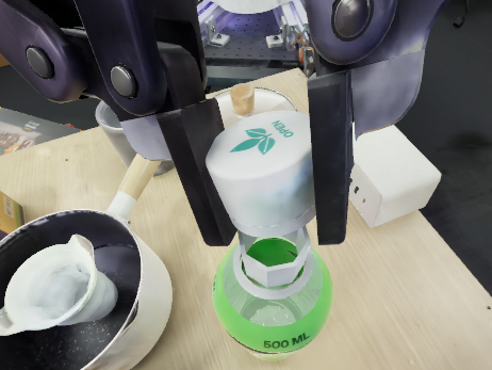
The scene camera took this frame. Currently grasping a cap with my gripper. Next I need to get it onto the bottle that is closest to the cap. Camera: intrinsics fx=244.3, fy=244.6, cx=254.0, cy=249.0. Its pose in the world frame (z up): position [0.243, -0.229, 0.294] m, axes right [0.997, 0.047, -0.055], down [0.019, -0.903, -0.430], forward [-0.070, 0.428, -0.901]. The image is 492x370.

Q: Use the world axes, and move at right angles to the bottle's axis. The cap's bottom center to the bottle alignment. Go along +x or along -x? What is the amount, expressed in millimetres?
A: 0.2 mm -x
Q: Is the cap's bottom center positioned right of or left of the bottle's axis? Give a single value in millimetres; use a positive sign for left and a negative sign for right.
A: -0.1
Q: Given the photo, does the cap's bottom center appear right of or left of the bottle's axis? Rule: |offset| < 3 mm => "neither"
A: neither
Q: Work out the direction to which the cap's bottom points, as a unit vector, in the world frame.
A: [0.22, -0.20, -0.95]
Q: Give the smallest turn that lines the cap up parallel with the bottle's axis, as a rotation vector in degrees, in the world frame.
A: [12, 13, 0]
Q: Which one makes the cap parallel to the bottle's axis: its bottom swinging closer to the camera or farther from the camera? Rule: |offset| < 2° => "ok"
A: farther
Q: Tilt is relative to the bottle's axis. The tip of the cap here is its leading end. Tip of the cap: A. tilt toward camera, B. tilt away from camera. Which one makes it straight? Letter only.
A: B
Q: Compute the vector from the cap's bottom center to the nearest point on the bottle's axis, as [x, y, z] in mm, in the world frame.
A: [-0.2, -8.1, 0.0]
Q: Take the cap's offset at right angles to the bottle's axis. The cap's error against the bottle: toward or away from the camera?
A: Away
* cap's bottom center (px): (274, 201)
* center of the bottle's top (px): (273, 237)
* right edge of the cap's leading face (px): (324, 194)
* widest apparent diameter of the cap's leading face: 96 px
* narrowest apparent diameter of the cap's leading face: 63 px
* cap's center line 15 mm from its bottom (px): (263, 159)
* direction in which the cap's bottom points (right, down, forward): [0.26, 0.60, 0.76]
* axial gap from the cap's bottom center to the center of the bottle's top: 8.3 mm
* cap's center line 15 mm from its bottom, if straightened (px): (276, 166)
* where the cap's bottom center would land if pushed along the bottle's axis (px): (274, 216)
